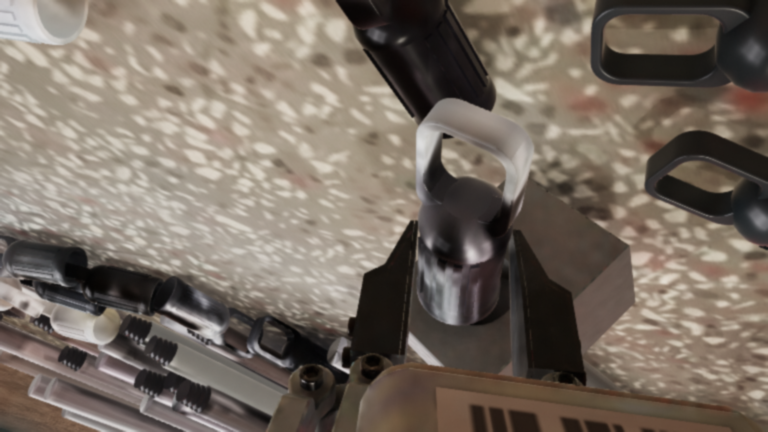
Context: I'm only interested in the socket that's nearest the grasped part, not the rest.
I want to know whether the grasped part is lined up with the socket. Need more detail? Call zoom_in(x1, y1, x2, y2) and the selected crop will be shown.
zoom_in(260, 50, 630, 420)
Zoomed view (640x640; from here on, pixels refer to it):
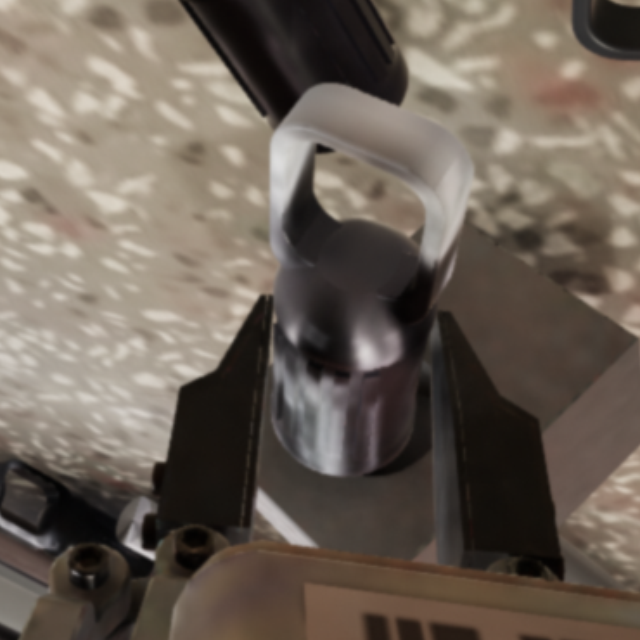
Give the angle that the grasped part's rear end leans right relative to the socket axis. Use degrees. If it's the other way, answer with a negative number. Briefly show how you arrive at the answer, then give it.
Leading end at (342, 413)
50 mm back along its center line: (361, 260)
If it were straight, that would be at (265, 269)
The difference has a component of 89.1 px right
At about 6.26 px/mm, that's 89.1 / 6.26 = 14.2 mm
Its rear end leans asin(14.2 / 50) = 16° that way, so its leading end points left
=> 16
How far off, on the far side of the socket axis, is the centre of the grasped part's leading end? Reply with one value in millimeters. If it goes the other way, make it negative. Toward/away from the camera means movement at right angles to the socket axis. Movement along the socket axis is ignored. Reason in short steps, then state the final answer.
Leading end at (342, 413), socket at (378, 411)
Gap along the axis ≈ 13.6 mm
Pushed straight in, it lands at (358, 445)
Its miss has a component of 21.6 px to the near side
Scale that way ≈ 4.3 px/mm
Offset = 21.6 / 4.3 = 5.0 mm
=> -5.0
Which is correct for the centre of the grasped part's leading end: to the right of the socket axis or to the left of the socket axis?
Left
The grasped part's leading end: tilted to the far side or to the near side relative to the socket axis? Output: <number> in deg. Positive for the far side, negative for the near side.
6
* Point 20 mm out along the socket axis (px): (355, 362)
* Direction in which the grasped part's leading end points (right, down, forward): [0.03, 0.58, 0.82]
